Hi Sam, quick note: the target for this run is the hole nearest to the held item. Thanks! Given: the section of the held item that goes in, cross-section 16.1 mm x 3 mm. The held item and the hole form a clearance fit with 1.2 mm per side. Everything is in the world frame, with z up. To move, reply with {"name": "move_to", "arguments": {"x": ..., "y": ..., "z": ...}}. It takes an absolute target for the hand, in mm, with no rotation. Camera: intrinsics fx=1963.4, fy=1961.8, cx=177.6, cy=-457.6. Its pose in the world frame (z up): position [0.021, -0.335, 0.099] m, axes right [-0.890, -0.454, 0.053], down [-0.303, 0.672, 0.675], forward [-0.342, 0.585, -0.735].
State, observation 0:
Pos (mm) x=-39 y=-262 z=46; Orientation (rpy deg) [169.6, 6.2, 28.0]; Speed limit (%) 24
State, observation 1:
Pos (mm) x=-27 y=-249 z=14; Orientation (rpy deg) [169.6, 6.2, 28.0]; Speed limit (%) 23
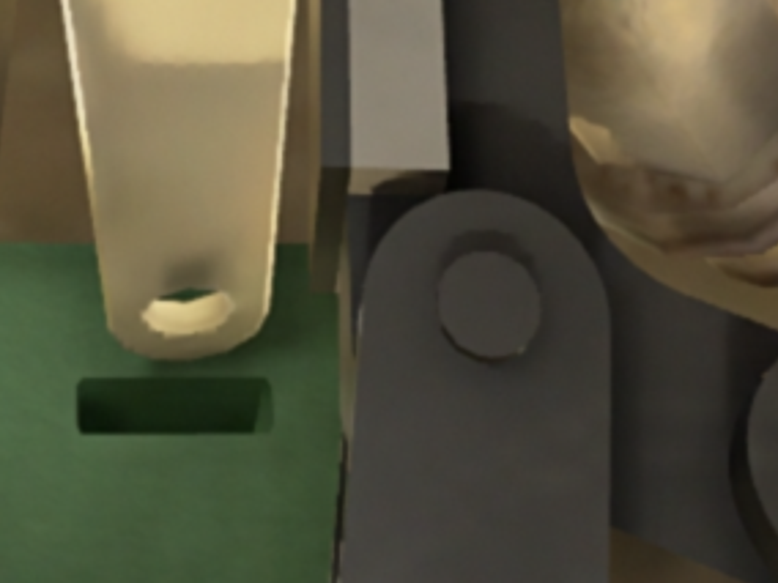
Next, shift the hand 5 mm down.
{"name": "move_to", "arguments": {"x": -27, "y": -249, "z": 9}}
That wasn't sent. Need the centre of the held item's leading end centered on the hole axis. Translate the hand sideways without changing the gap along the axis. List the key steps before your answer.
Now at x=-27 y=-249 z=14
Move by x=1 y=1 z=5
x: -27 + 1 = -26
y: -249 + 1 = -248
z: 14 + 5 = 19
Answer: {"name": "move_to", "arguments": {"x": -26, "y": -248, "z": 19}}
